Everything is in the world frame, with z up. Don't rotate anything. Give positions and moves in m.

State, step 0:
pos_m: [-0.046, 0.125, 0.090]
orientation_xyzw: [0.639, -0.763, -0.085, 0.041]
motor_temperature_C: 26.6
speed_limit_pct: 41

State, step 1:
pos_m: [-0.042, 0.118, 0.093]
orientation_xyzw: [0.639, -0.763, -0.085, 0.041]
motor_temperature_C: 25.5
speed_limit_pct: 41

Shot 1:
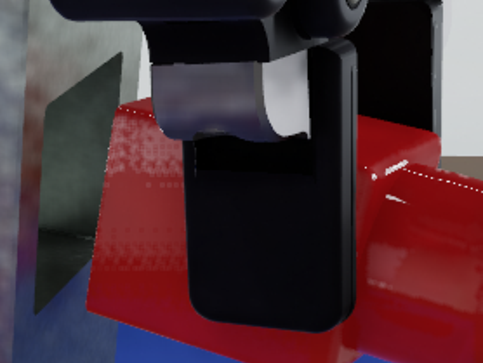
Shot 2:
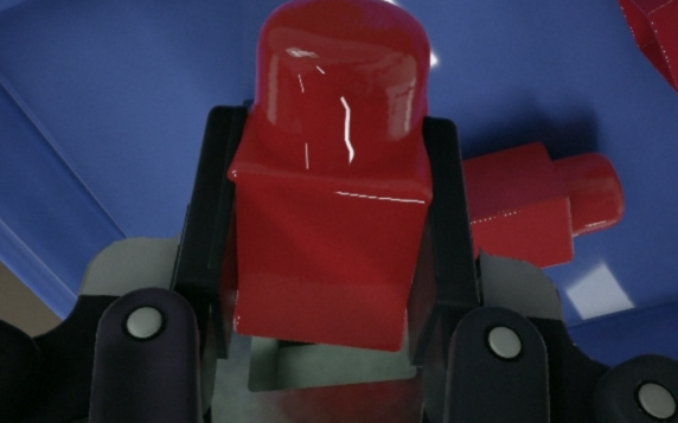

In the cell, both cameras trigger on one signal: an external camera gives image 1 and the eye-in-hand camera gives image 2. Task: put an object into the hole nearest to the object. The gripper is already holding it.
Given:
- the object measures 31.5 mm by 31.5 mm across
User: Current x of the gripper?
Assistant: -0.042 m
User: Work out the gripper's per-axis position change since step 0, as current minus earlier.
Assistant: [0.004, -0.007, 0.003]
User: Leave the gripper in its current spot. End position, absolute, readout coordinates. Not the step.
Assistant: [-0.042, 0.118, 0.093]
